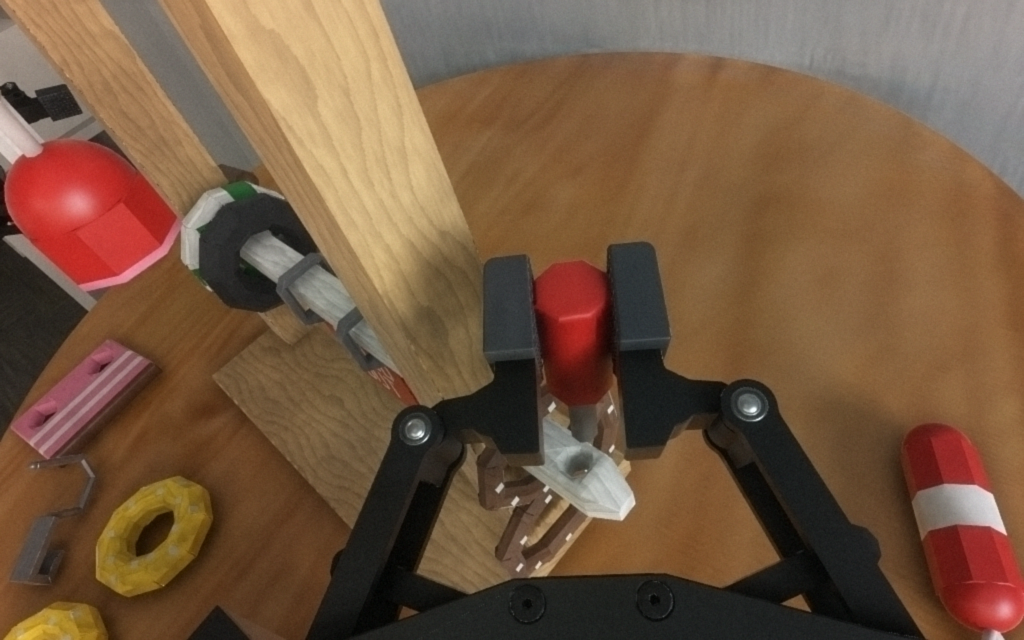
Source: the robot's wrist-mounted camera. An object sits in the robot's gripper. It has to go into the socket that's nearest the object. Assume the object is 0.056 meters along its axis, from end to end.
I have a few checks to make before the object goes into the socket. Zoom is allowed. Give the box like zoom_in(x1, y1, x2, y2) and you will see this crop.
zoom_in(520, 340, 720, 540)
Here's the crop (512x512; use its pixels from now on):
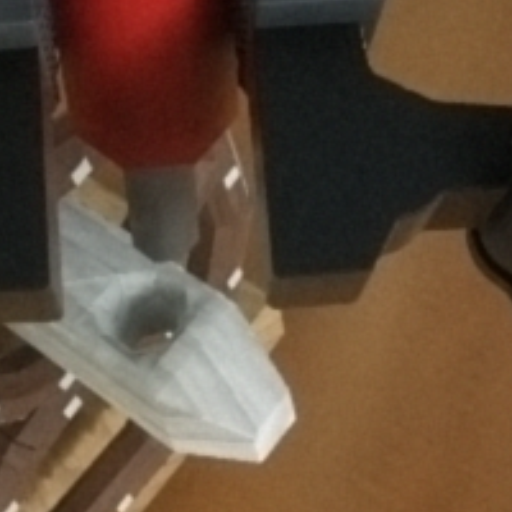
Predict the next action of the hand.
Tilt the object's upper end 5° left and 6° away from the camera, pivoting on its bottom. Shift the object 4.2 mm left and 4.4 mm away from the camera. Then slide it straight in.
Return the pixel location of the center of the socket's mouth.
(141, 312)
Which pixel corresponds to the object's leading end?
(166, 250)
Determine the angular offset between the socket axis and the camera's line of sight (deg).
29
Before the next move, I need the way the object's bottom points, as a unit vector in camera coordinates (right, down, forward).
[0.14, 0.60, 0.79]
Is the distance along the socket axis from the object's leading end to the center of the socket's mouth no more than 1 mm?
no
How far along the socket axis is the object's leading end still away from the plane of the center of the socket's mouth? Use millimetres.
17.2 mm
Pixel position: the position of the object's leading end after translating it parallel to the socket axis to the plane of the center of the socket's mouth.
(193, 336)
